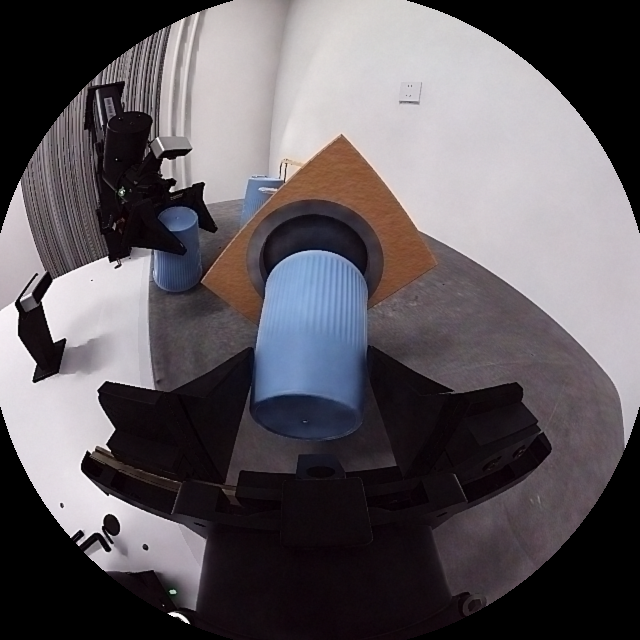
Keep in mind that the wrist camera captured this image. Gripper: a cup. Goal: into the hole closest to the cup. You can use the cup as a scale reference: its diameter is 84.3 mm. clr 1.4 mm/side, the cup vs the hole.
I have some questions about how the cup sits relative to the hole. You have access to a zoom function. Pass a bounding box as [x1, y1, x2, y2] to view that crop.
[170, 170, 480, 480]
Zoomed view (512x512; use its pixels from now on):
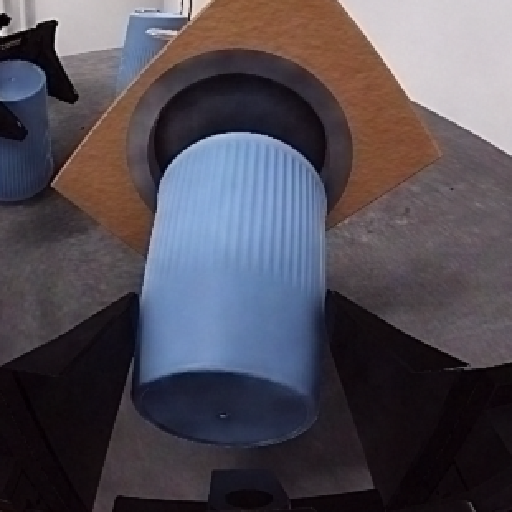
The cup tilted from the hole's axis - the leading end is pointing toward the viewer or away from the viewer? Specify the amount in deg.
away, 1°
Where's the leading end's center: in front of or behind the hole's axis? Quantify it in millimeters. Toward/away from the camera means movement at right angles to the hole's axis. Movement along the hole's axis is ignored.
behind, 23.7 mm
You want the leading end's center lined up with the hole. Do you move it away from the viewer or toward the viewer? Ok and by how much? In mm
toward, 23.7 mm
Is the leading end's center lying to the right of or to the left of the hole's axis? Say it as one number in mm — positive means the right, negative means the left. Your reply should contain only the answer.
4.2
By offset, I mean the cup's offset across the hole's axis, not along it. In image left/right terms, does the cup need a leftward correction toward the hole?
Yes
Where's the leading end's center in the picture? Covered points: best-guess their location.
x=241, y=210
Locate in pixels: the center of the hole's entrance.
x=237, y=163
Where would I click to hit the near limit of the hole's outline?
x=246, y=73
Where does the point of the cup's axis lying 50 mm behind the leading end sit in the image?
x=234, y=282
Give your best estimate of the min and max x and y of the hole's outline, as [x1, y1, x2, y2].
[147, 73, 329, 234]
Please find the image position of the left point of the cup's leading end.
x=158, y=202
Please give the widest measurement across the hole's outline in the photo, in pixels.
183 px
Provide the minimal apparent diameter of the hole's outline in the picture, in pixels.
160 px
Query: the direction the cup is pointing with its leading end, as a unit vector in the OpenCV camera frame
[0.04, -0.64, 0.76]
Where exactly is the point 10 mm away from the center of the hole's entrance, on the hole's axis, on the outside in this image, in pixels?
x=236, y=173
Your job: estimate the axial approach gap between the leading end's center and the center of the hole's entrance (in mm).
4.8 mm
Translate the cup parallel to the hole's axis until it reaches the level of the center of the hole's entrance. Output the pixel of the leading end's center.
x=242, y=205
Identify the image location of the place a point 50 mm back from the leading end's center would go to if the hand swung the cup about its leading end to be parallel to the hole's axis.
x=235, y=283
